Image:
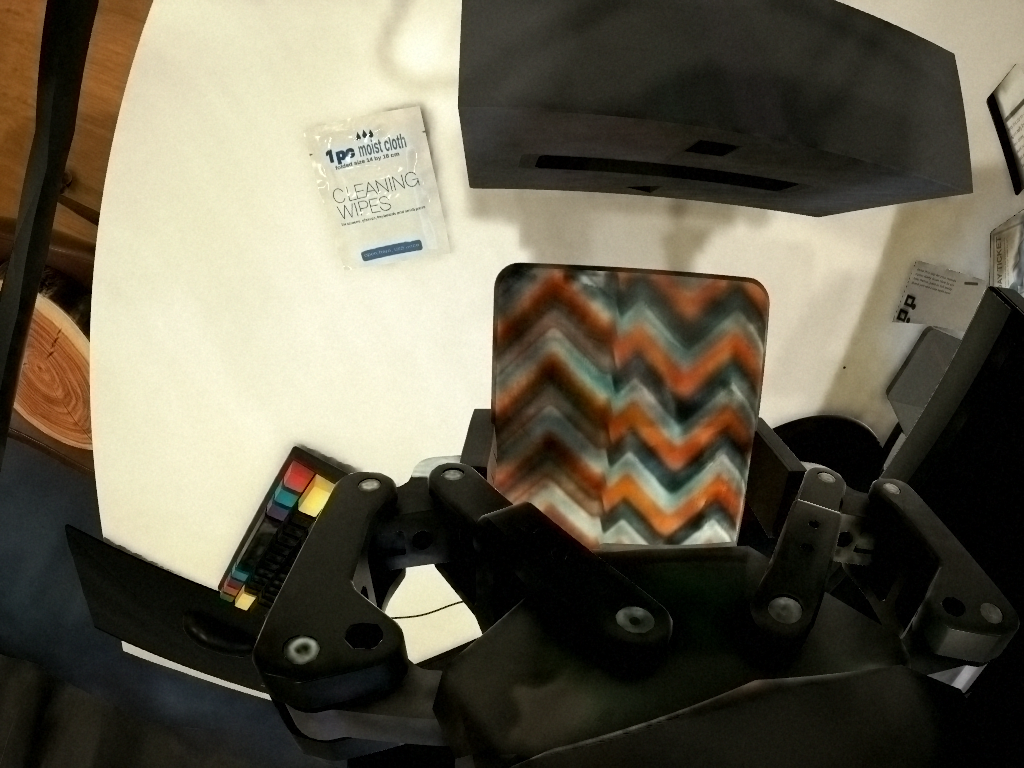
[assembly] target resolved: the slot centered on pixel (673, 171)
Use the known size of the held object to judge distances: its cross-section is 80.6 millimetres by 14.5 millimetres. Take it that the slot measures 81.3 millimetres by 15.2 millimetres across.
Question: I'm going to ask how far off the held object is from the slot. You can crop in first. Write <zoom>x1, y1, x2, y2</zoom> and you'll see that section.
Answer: <zoom>370, 0, 930, 560</zoom>
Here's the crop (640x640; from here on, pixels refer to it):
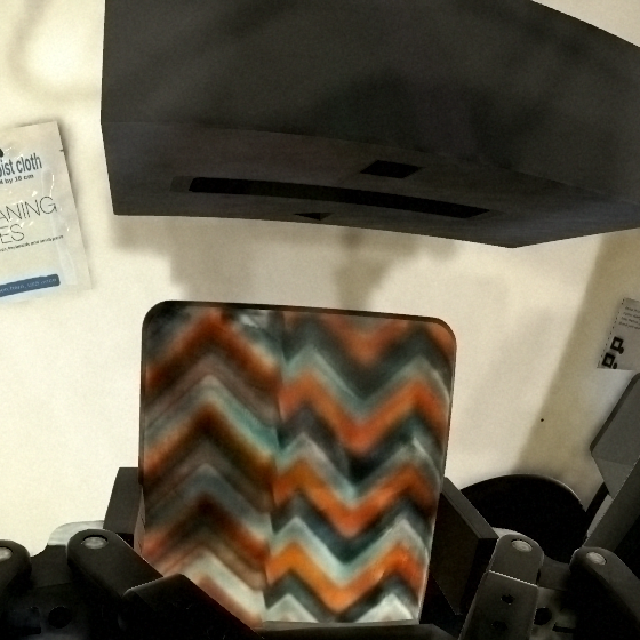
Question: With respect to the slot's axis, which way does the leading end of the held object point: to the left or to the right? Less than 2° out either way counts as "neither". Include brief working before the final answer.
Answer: Leading end at [304, 307]
50 mm back along its center line: [292, 499]
If it were straight, that would be at [296, 500]
The difference has a component of 4.4 px to the left
At about 3.77 px/mm, that's 4.4 / 3.77 = 1.2 mm
Its tail end leans asin(1.2 / 50) = 1° that way, so its leading end points to the right
Final answer: neither
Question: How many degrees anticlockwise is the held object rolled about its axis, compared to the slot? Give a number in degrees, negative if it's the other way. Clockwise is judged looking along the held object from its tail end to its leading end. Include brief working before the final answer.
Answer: Across its leading end, its midline runs from [154, 300] to [439, 318]
Matched to the slot, that would run from [154, 299] to [434, 318]
So it's rolled about 5° anticlockwise
Final answer: 5
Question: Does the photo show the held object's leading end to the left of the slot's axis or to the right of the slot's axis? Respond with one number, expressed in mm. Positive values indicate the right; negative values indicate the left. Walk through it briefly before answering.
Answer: Leading end at [304, 307], slot at [346, 196]
Gap along the axis ≈ 29.9 mm
Pushed straight in, it lands at [304, 191]
Its miss has a component of 42.3 px to the left
Scale that way ≈ 3.87 px/mm
Offset = 42.3 / 3.87 = 10.9 mm
Final answer: -10.9
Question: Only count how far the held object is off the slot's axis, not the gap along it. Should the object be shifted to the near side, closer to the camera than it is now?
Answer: No
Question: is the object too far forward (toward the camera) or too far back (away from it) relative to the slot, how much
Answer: too far forward, 3.9 mm
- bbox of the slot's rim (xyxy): [187, 177, 492, 218]
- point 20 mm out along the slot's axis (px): [347, 271]
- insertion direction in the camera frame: [0.01, -0.98, -0.18]
